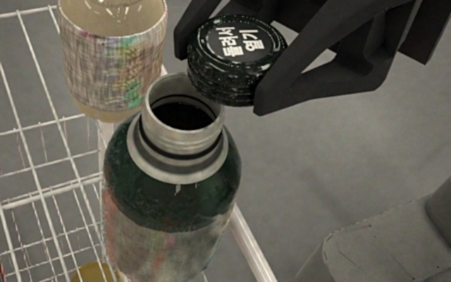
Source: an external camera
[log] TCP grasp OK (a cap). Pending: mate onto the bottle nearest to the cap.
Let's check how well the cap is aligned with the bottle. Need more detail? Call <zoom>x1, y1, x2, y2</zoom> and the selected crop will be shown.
<zoom>110, 0, 390, 280</zoom>
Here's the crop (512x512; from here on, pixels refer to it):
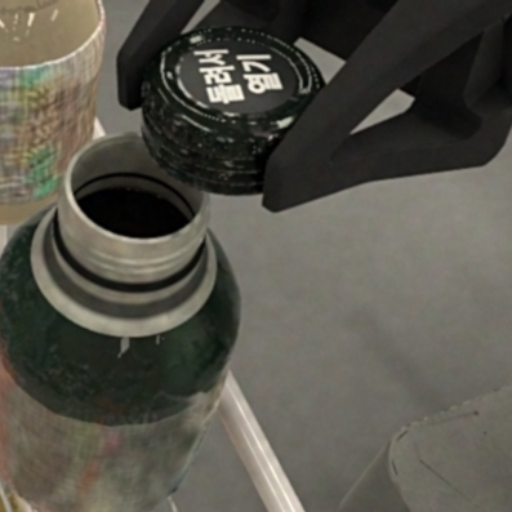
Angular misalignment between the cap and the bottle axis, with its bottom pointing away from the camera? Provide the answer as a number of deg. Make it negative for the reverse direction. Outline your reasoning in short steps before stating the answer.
If it were straight, the cap would be seen about 45° from end-on
It's seen about 49° from end-on
Its top leans 49 - 45 = 4° further from the camera, so its bottom points nearer to the camera
Answer: -4
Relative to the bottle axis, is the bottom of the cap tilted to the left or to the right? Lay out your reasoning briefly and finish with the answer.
Bottom at (229, 135)
10 mm back along its center line: (234, 98)
If it were straight, that would be at (238, 102)
The difference has a component of 5.1 px to the left
At about 4.85 px/mm, that's 5.1 / 4.85 = 1.1 mm
Its top leans asin(1.1 / 10) = 6° that way, so its bottom points to the right
Answer: right
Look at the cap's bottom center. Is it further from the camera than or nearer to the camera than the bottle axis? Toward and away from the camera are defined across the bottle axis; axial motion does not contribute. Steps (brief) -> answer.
Bottom at (229, 135), bottle at (138, 184)
Gap along the axis ≈ 12.2 mm
Pushed straight on, it lands at (218, 172)
Its miss has a component of 30.9 px further from the camera
Scale that way ≈ 3.38 px/mm
Offset = 30.9 / 3.38 = 9.1 mm
Answer: further
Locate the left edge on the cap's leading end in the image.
(142, 121)
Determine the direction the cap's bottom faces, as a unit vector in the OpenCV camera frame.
[-0.09, 0.66, 0.74]
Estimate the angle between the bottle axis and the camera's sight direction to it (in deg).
41°
